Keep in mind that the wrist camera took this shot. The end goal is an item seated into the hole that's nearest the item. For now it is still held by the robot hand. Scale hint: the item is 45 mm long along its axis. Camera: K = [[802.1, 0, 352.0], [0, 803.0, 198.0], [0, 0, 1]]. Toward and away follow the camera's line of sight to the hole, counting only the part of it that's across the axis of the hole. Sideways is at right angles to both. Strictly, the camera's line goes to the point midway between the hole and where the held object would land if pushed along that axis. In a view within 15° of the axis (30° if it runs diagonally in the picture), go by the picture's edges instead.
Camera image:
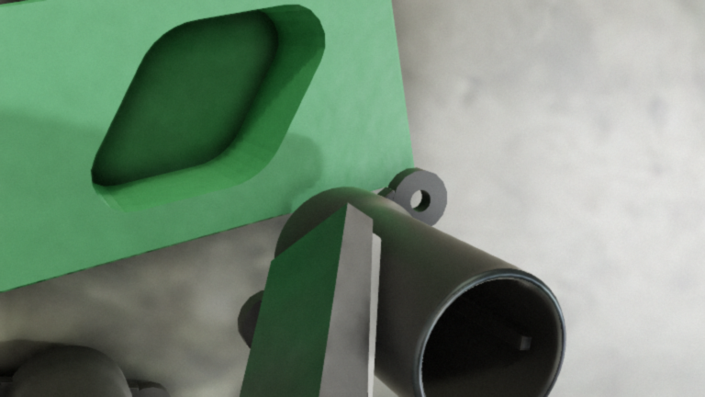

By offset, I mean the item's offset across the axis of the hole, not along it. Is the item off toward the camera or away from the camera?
away from the camera
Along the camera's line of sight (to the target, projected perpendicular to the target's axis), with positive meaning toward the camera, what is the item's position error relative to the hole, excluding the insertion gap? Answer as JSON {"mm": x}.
{"mm": -27}
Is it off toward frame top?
No
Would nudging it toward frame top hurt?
No
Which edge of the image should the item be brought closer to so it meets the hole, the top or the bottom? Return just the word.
top
